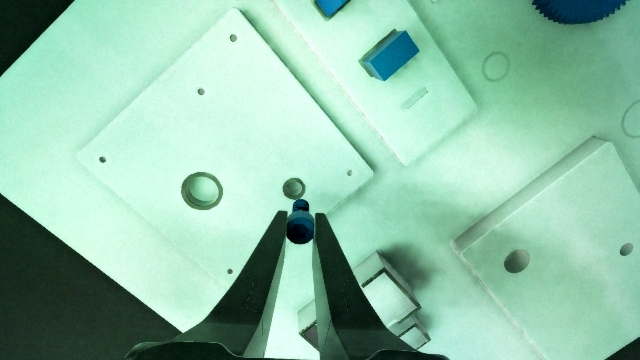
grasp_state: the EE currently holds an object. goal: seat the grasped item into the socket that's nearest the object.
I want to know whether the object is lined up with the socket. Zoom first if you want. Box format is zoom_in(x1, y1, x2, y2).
zoom_in(260, 150, 360, 250)
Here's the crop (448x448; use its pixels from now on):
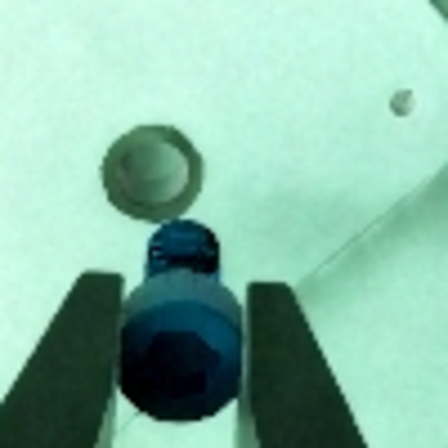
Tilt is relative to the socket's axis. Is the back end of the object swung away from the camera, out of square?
No
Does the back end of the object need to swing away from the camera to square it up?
Yes
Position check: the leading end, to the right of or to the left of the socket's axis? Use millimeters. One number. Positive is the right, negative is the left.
2.3
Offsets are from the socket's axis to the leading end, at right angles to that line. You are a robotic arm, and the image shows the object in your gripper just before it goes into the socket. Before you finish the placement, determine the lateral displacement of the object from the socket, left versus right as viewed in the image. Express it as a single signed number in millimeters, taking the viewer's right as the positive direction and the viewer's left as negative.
+2.3 mm
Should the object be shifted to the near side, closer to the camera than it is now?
No
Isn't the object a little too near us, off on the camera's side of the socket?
Yes
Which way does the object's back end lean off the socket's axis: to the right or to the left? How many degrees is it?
Left, 4°
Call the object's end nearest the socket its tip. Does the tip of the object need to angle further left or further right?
Further left
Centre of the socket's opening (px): (152, 174)
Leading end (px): (183, 251)
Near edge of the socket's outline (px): (147, 140)
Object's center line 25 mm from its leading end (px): (180, 351)
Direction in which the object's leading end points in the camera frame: [-0.04, -0.30, 0.95]
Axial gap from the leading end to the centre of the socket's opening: 28.4 mm
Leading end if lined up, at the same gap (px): (164, 267)
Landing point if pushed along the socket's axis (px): (169, 160)
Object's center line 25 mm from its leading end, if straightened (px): (199, 357)
